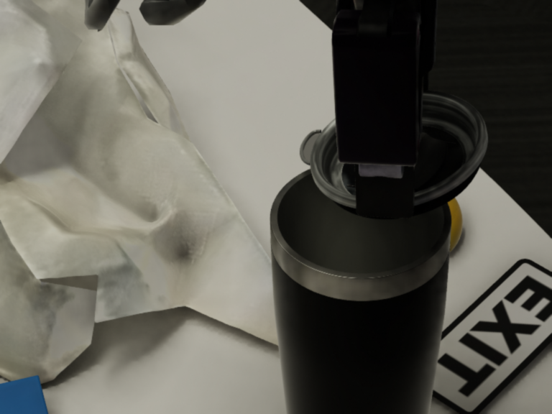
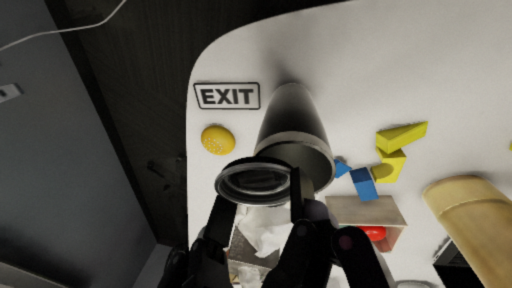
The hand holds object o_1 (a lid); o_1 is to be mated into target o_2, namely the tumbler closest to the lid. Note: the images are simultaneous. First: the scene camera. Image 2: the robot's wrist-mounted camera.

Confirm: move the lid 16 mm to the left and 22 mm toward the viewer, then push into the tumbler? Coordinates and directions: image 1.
Not yet. Swing the lid's tail end 13 degrees to the right, pivoting on its leading end. Then make that move, and slide it straight in.
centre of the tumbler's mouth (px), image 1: (360,216)
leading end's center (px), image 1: (402,167)
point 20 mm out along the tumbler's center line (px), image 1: (361,177)
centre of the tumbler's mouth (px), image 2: (291,173)
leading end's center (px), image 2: (258,177)
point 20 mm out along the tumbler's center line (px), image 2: (291,193)
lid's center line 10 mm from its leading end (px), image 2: (258,188)
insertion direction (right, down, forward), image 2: [0.15, -0.63, 0.76]
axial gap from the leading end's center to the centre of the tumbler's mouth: 7 mm
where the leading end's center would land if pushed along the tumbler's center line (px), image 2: (259,171)
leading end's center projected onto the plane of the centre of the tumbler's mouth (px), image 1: (402,181)
